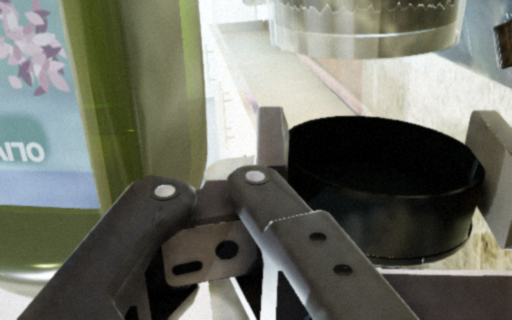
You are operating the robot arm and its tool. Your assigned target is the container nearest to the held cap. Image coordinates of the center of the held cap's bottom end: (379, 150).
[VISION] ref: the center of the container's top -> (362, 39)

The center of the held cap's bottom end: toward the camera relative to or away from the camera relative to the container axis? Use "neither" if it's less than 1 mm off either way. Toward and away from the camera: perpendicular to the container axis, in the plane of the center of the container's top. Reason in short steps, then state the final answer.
Leading end at (379, 150), container at (362, 39)
Gap along the axis ≈ 28.7 mm
Pushed straight on, it lands at (382, 44)
Its miss has a component of 5.3 px toward the camera
Scale that way ≈ 0.78 px/mm
Offset = 5.3 / 0.78 = 6.8 mm
=> Toward

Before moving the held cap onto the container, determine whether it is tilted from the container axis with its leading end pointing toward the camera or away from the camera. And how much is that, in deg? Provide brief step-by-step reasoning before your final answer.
Leading end at (379, 150)
10 mm back along its center line: (374, 183)
If it were straight, that would be at (378, 184)
The difference has a component of 0.3 px away from the camera
At about 1.51 px/mm, that's 0.3 / 1.51 = 0.2 mm
Its back end leans asin(0.2 / 10) = 1° that way, so its leading end points toward the camera
=> Toward, 1 degree

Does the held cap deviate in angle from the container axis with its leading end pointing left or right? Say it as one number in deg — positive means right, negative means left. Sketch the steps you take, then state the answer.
Leading end at (379, 150)
10 mm back along its center line: (374, 183)
If it were straight, that would be at (378, 184)
The difference has a component of 4.3 px left
At about 3.68 px/mm, that's 4.3 / 3.68 = 1.2 mm
Its back end leans asin(1.2 / 10) = 7° that way, so its leading end points right
=> 7
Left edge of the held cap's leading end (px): (279, 138)
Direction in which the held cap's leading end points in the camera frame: [0.05, -0.91, -0.42]
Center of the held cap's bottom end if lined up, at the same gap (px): (361, 141)
